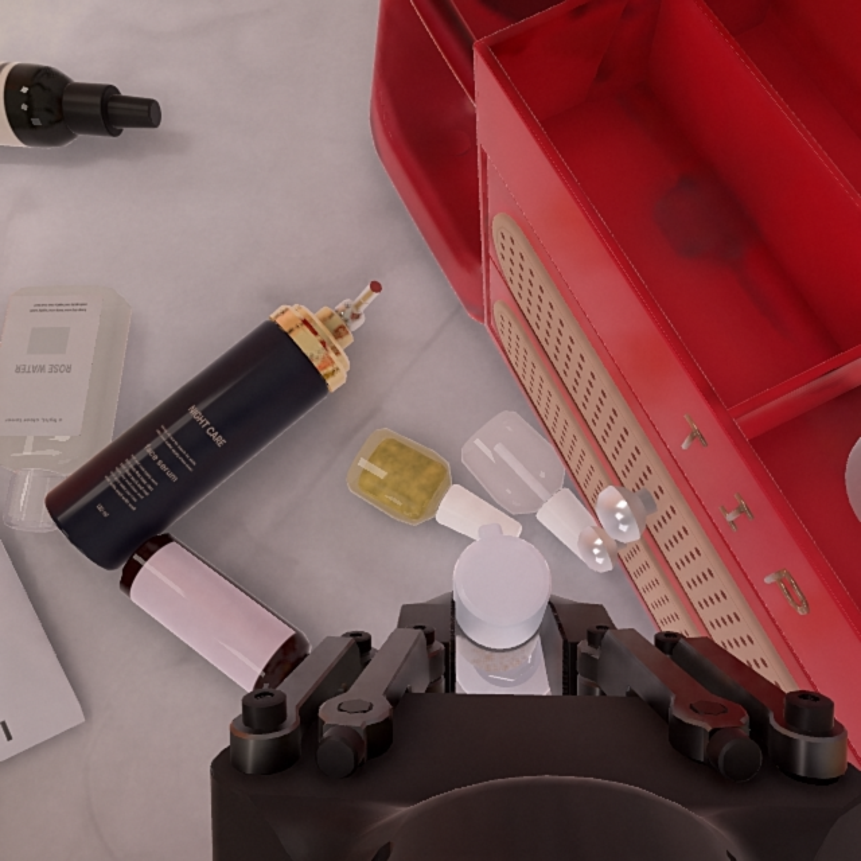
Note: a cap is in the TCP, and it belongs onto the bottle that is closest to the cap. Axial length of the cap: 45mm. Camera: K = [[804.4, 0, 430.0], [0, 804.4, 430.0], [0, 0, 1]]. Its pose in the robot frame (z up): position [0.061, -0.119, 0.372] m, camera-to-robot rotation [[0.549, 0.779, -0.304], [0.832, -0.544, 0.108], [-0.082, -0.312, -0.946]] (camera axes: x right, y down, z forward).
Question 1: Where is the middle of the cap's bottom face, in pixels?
(494, 629)

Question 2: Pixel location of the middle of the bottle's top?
(506, 646)

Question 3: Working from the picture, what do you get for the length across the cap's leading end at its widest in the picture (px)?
87 px

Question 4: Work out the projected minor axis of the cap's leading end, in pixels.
84 px

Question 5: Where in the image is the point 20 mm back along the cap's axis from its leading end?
(497, 608)

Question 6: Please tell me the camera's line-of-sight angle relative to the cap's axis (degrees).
16°

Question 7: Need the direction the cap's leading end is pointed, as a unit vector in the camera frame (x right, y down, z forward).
[0.03, 0.49, 0.87]

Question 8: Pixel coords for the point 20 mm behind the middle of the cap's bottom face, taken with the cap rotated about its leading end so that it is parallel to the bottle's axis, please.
(494, 623)

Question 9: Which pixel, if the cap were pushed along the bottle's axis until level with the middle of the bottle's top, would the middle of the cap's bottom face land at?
(495, 634)

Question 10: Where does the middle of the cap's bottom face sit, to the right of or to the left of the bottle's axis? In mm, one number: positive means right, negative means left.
-3

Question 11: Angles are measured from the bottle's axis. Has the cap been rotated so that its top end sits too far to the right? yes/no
yes

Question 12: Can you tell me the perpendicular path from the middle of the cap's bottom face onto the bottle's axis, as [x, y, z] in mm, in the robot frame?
[5.0, 0.7, 0.0]

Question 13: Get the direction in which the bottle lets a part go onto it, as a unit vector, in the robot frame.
[0.00, 0.00, -1.00]

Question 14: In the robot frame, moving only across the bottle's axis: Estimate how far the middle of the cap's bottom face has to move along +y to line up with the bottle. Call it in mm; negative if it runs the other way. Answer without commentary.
1

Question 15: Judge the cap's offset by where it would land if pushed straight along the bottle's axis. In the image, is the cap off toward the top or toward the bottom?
Top

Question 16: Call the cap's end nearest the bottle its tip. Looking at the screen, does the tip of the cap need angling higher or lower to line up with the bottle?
Higher

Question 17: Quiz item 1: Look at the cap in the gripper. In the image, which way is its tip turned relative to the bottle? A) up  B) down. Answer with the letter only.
B

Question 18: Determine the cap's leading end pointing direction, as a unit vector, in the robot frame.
[0.13, -0.15, -0.98]

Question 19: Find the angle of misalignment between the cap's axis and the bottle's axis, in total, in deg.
12°
